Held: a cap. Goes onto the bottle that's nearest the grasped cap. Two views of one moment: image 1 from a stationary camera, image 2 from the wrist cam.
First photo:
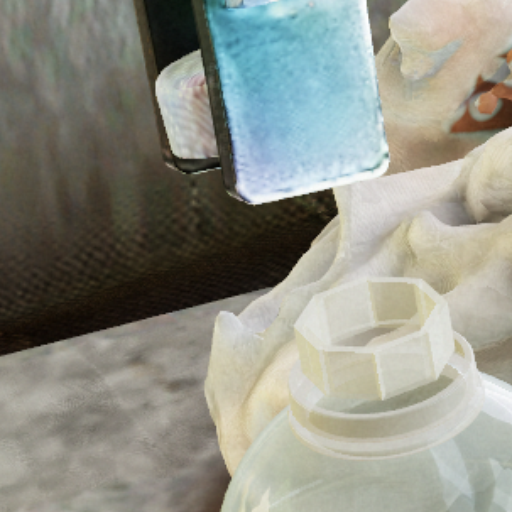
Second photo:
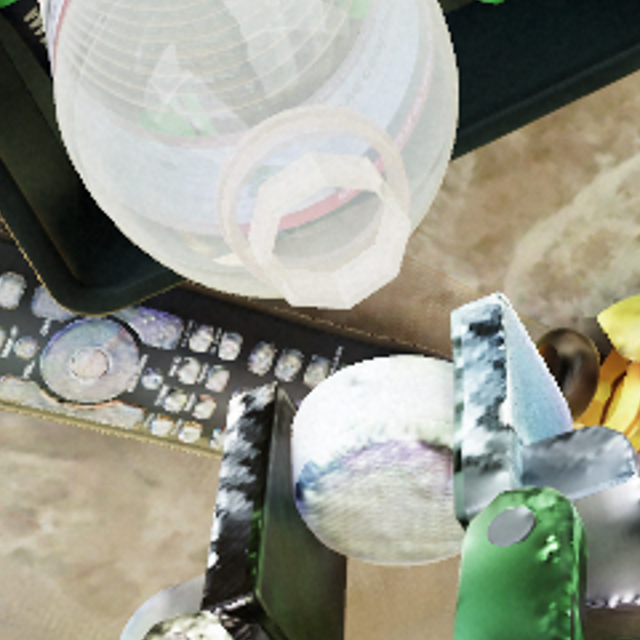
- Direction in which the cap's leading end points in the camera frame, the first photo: [0.29, 0.93, 0.23]
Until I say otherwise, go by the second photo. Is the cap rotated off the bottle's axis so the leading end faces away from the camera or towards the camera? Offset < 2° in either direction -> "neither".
Towards
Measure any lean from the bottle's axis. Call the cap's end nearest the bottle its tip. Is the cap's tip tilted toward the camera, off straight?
Yes.
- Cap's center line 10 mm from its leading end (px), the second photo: (404, 495)
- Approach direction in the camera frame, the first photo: [0.17, 0.86, 0.47]
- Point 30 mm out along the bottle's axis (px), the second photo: (395, 366)
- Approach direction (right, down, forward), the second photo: [-0.30, -0.46, 0.83]
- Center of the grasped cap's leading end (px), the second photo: (401, 433)
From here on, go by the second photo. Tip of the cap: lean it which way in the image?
Left
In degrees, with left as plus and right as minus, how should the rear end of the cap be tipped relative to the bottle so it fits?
-15.9°
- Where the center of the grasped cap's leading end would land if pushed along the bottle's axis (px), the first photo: (304, 321)
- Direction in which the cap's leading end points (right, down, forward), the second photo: [-0.06, -0.61, 0.79]
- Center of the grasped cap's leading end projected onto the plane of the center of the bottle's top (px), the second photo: (340, 301)
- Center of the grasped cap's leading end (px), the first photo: (267, 124)
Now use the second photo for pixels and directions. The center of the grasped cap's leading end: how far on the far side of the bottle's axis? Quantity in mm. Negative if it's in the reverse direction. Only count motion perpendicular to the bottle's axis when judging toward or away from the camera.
9
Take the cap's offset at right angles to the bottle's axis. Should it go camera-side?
Yes.
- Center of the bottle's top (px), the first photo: (370, 313)
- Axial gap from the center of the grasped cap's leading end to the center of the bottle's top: 31 mm
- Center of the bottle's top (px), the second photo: (336, 244)
